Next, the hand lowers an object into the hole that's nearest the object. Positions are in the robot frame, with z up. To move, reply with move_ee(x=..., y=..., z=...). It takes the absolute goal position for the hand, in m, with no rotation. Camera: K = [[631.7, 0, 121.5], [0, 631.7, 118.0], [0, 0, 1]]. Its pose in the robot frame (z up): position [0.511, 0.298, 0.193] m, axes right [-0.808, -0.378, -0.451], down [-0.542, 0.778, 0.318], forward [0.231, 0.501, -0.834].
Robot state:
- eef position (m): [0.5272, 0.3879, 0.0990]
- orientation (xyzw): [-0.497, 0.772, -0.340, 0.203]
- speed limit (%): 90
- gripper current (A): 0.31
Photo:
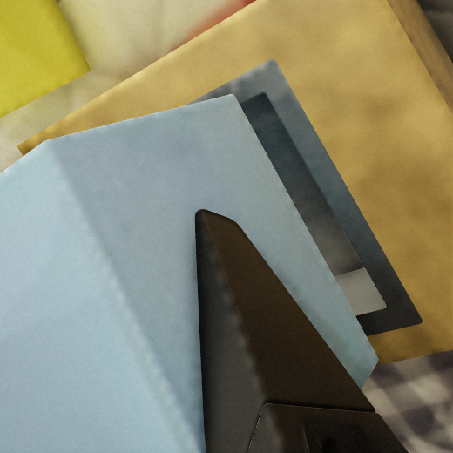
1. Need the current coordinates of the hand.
[0.5272, 0.3879, 0.0990]
